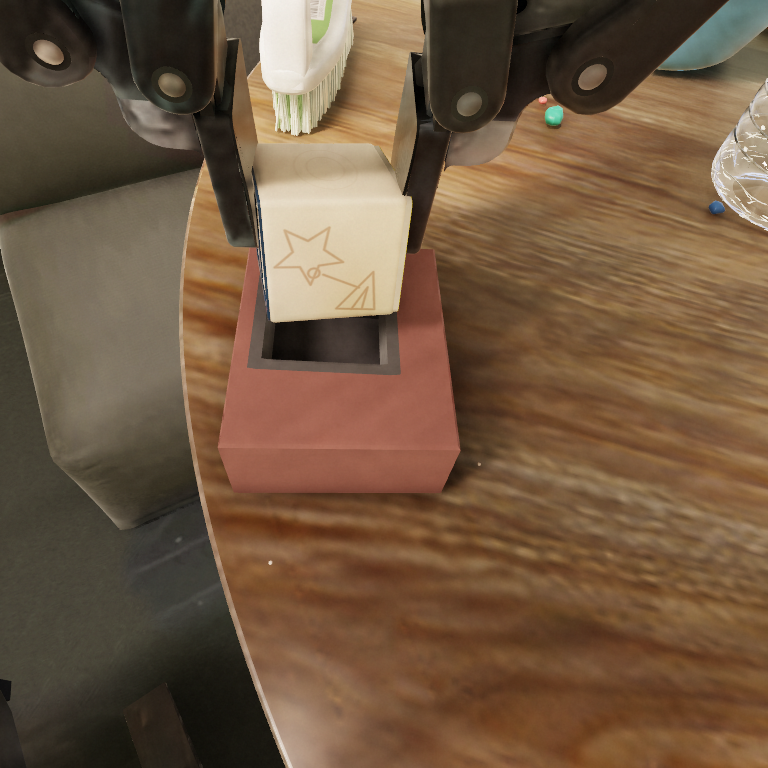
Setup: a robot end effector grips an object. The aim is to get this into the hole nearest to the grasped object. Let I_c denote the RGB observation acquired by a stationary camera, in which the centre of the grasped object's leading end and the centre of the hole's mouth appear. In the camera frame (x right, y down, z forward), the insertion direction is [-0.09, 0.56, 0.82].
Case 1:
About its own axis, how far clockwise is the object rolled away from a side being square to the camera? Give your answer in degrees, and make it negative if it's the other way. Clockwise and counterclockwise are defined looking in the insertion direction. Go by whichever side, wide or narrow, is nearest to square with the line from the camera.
-10
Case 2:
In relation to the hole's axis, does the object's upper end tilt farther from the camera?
yes
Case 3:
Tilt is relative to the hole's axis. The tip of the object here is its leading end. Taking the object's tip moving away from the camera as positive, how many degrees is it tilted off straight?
-11°
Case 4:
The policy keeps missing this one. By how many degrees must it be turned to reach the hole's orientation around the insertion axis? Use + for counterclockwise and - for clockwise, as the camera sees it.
-12°
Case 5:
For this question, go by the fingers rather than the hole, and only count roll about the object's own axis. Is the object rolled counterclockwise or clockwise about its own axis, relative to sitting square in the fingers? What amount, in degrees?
counterclockwise, 11 deg
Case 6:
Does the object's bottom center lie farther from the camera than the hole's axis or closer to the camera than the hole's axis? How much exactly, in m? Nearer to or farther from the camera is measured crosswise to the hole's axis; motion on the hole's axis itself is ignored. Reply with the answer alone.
farther, 0.0015 m
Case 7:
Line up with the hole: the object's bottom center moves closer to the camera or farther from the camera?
closer
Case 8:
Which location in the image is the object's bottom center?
(324, 284)
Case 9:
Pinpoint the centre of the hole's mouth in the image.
(326, 315)
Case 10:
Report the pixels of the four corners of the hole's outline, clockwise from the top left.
(271, 270), (383, 275), (387, 364), (260, 361)
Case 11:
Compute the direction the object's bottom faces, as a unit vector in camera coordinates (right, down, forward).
[-0.09, 0.71, 0.70]
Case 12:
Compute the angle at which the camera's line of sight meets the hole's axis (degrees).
42 deg
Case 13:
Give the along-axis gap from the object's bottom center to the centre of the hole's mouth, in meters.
0.0099 m
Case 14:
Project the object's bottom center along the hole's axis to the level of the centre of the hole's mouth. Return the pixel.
(324, 310)
